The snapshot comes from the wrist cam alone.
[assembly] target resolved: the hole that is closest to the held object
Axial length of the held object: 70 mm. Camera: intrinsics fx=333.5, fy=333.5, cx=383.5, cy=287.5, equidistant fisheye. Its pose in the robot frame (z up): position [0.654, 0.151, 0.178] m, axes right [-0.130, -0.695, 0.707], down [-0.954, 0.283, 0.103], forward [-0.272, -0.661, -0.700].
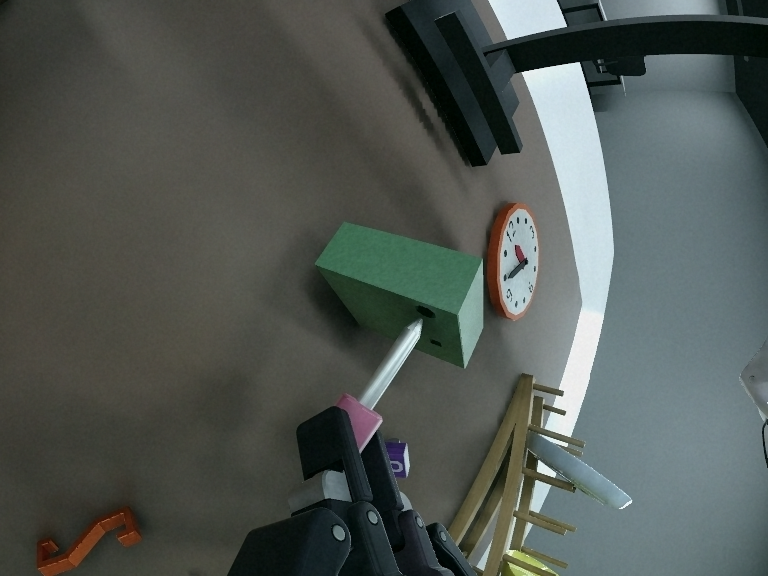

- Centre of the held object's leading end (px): (420, 318)
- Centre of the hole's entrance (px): (425, 311)
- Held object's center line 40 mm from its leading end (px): (366, 400)
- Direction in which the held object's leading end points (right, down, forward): [0.55, -0.79, 0.27]
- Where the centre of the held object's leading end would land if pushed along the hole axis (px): (422, 316)
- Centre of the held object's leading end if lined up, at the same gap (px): (424, 314)

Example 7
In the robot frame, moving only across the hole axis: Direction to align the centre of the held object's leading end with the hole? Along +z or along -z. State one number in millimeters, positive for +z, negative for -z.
4.3

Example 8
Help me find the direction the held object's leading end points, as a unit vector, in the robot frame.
[0.61, -0.78, 0.12]

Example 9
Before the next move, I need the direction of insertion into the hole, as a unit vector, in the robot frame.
[0.61, -0.79, 0.00]

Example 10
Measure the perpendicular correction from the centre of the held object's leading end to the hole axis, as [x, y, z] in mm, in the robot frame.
[3.6, 2.8, 4.3]

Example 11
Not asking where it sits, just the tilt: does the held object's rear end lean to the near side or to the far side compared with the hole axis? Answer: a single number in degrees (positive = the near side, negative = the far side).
-4.5

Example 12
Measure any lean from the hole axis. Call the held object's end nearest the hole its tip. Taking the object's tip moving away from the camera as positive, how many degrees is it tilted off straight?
-4.5°

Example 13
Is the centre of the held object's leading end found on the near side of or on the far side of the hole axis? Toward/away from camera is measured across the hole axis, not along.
Far side

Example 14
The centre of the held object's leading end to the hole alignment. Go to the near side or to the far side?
Near side
